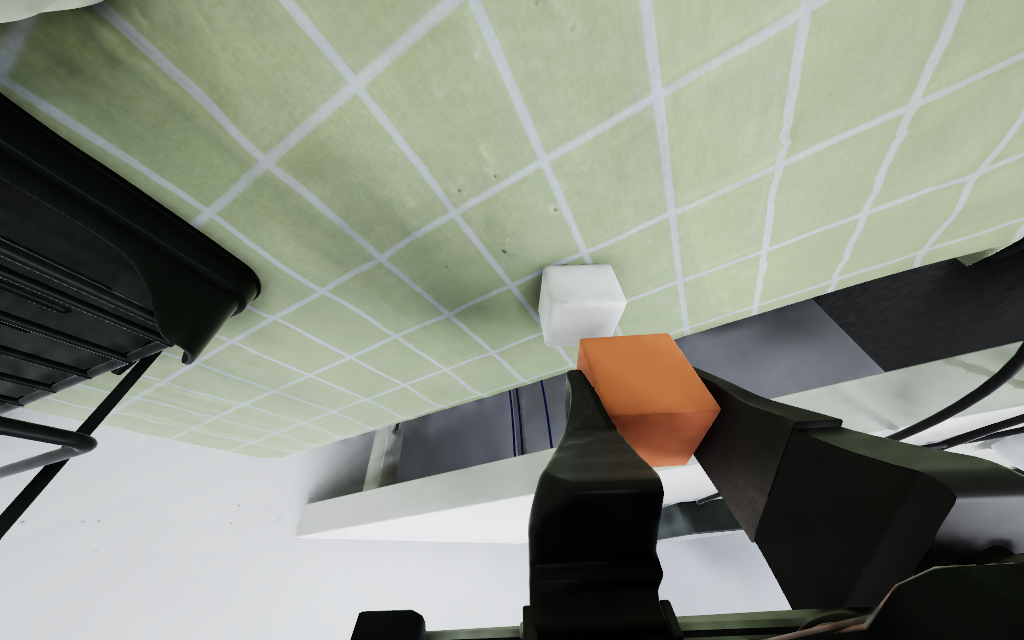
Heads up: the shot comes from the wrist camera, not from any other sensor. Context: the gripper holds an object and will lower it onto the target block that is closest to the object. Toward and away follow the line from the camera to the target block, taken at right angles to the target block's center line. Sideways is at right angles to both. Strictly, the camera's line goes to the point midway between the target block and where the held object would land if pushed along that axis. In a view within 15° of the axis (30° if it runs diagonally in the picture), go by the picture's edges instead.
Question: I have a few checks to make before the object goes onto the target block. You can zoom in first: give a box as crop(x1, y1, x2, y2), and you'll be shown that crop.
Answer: crop(470, 260, 730, 520)
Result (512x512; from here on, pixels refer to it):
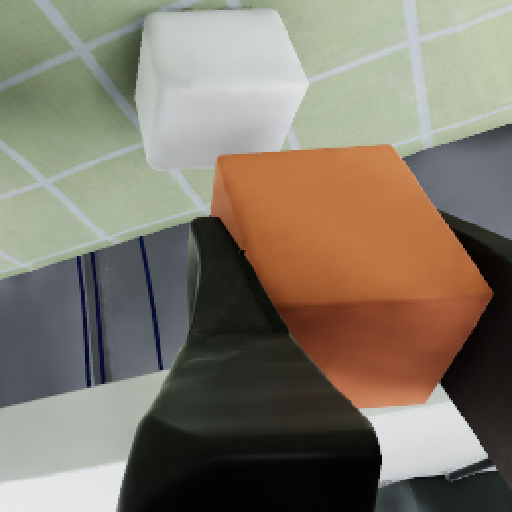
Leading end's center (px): [289, 207]
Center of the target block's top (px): [224, 134]
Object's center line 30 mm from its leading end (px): [342, 332]
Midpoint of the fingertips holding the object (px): [302, 255]
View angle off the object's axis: 51°
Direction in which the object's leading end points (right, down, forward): [-0.03, -0.62, 0.79]
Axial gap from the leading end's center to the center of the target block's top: 20.1 mm
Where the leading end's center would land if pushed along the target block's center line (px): [264, 135]

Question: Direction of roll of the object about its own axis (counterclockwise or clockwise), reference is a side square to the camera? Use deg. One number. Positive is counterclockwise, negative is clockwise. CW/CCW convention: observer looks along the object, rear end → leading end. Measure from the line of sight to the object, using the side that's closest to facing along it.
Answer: -24

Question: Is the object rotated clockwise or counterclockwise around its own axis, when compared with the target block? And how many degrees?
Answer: Counterclockwise, 4°

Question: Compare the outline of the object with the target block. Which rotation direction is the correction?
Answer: Clockwise

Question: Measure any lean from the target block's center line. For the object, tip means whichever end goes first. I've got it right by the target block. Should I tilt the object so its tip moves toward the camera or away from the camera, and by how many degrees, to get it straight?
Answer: Tip toward the camera, 12°

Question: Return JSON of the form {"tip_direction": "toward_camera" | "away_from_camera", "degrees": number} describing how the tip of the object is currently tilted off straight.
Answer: {"tip_direction": "away_from_camera", "degrees": 12}

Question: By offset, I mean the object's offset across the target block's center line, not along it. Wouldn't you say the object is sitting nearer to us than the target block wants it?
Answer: No
